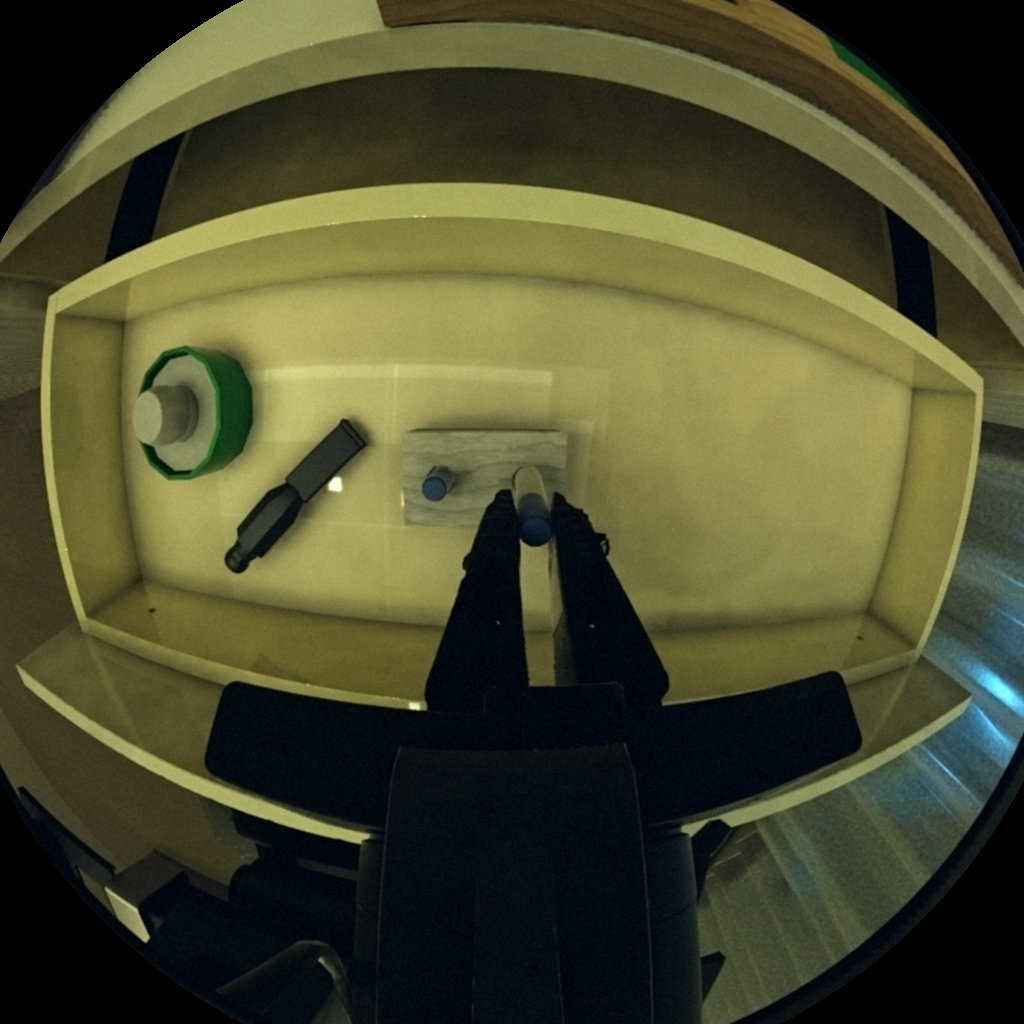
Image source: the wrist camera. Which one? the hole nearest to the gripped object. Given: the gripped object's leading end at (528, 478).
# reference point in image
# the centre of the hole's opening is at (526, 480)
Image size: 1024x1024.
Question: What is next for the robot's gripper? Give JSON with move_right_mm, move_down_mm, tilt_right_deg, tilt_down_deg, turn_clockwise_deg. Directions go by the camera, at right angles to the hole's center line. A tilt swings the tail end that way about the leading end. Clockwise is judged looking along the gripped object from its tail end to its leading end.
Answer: {"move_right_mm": 0.1, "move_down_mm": 2.9, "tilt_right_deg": 1, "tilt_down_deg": -7, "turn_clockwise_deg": 0}
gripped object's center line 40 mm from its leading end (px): (535, 526)
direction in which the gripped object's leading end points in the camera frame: [-0.01, -0.38, 0.92]
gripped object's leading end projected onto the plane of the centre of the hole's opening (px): (525, 473)
